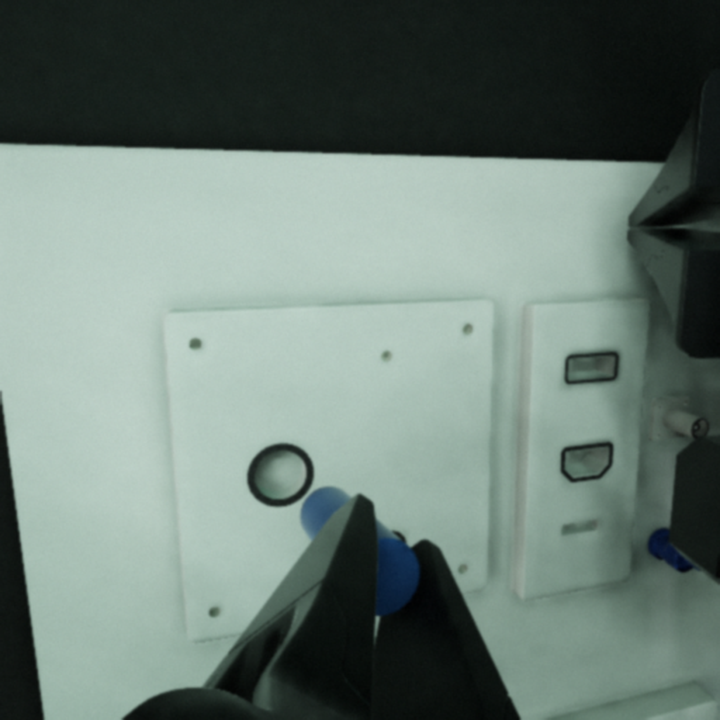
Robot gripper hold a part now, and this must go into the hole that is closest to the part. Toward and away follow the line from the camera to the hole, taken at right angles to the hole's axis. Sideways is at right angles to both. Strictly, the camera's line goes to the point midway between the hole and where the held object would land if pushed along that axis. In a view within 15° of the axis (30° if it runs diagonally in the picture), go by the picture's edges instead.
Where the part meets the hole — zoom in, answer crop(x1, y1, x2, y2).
crop(140, 380, 480, 720)
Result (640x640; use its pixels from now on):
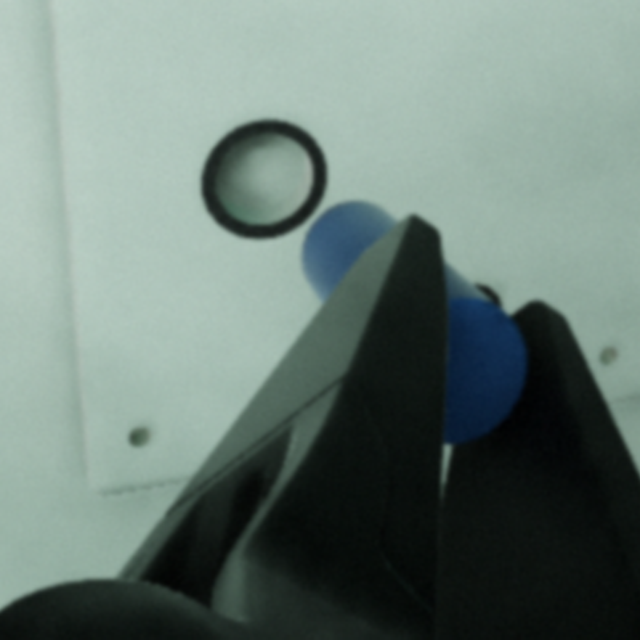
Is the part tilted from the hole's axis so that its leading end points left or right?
left
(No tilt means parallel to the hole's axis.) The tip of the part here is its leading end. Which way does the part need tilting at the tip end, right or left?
Right
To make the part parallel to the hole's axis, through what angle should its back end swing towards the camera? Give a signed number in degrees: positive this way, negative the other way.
-8
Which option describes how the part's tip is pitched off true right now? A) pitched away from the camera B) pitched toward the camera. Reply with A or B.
A
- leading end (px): (352, 252)
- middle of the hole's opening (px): (265, 180)
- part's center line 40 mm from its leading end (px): (435, 343)
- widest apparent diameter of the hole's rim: 100 px
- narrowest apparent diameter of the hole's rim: 91 px
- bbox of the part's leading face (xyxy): [300, 200, 403, 304]
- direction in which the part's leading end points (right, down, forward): [-0.29, -0.01, 0.96]
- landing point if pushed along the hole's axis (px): (313, 175)
